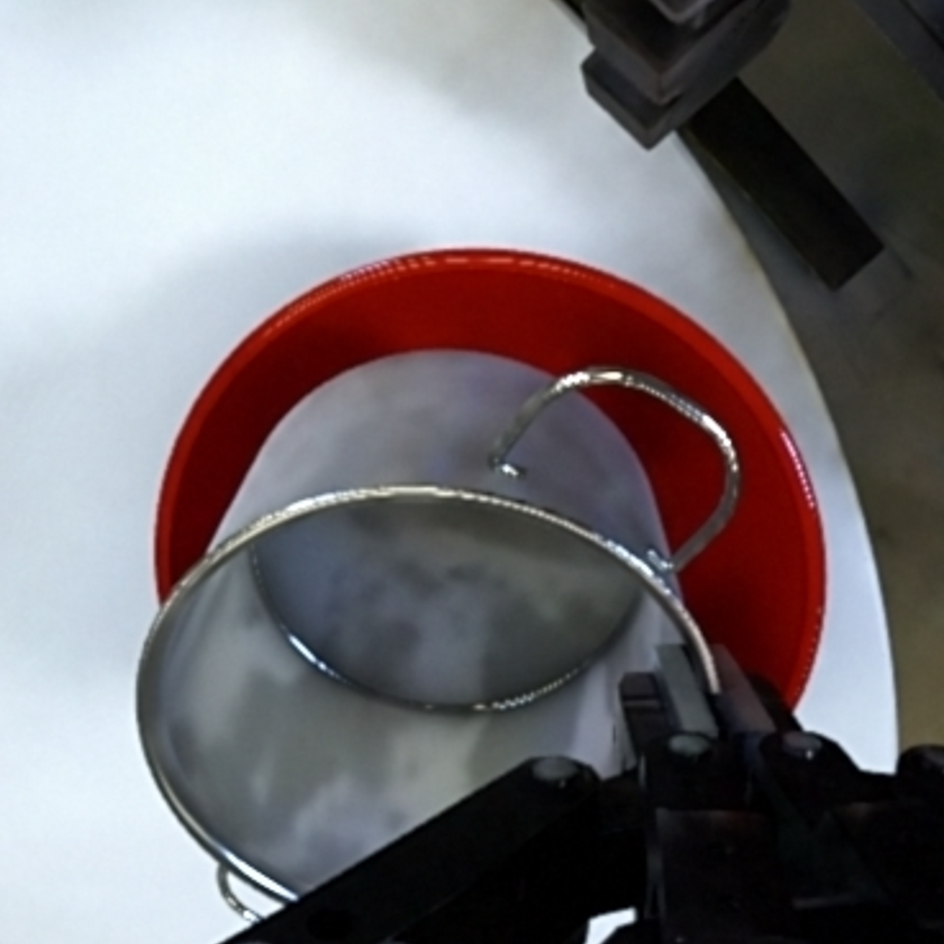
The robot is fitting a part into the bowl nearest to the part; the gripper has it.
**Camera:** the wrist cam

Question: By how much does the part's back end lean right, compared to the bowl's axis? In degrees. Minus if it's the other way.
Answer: 8

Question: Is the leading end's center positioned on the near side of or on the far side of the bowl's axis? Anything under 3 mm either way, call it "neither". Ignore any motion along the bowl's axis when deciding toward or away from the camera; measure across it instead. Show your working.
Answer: Leading end at (448, 547), bowl at (476, 606)
Gap along the axis ≈ 10.1 mm
Pushed straight in, it lands at (455, 532)
Its miss has a component of 61.8 px to the near side
Scale that way ≈ 4.08 px/mm
Offset = 61.8 / 4.08 = 15.1 mm
So: near side

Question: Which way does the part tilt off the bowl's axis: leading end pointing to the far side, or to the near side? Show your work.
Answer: If it were straight, the part would be seen about 22° from end-on
It's seen about 29° from end-on
Its back end leans 29 - 22 = 7° to the far side, so its leading end points to the near side
So: near side

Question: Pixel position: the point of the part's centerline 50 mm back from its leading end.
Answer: (433, 690)

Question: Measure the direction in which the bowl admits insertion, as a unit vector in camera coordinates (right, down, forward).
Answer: [0.10, -0.36, 0.93]

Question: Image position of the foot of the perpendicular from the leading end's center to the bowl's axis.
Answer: (471, 624)
